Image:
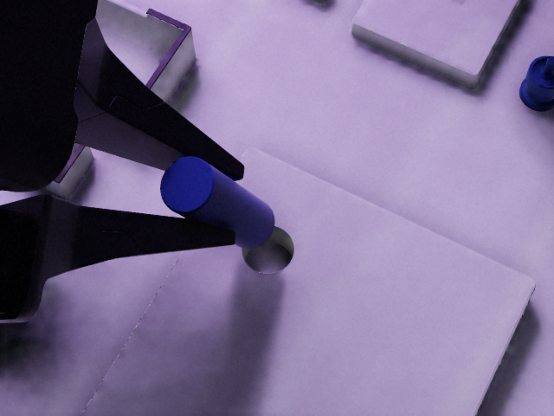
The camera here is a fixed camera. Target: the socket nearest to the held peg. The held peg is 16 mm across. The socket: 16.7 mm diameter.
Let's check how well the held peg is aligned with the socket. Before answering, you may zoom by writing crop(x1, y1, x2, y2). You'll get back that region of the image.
crop(160, 100, 400, 340)
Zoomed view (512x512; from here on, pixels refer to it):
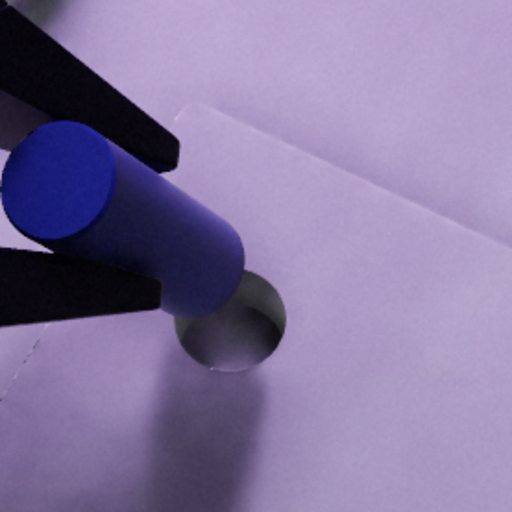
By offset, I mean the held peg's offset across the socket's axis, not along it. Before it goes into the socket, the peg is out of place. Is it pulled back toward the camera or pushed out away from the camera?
Pushed out
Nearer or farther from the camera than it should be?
farther
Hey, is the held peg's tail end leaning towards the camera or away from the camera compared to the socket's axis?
towards
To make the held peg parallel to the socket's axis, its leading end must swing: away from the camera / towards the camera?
towards
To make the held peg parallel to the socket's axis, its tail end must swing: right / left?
right
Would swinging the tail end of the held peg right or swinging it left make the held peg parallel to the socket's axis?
right
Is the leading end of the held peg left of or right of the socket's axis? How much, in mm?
4.7 mm left
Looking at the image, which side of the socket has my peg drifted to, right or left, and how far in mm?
Left, 4.7 mm
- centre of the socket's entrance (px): (230, 319)
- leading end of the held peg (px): (194, 265)
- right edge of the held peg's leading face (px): (246, 256)
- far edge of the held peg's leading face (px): (187, 213)
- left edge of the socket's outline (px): (174, 323)
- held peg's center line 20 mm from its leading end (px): (142, 233)
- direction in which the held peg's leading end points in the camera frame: [0.33, 0.23, 0.91]
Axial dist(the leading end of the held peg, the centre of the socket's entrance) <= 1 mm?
no
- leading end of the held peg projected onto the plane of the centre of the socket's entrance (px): (198, 308)
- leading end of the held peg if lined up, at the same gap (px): (227, 275)
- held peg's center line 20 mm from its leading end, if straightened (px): (189, 205)
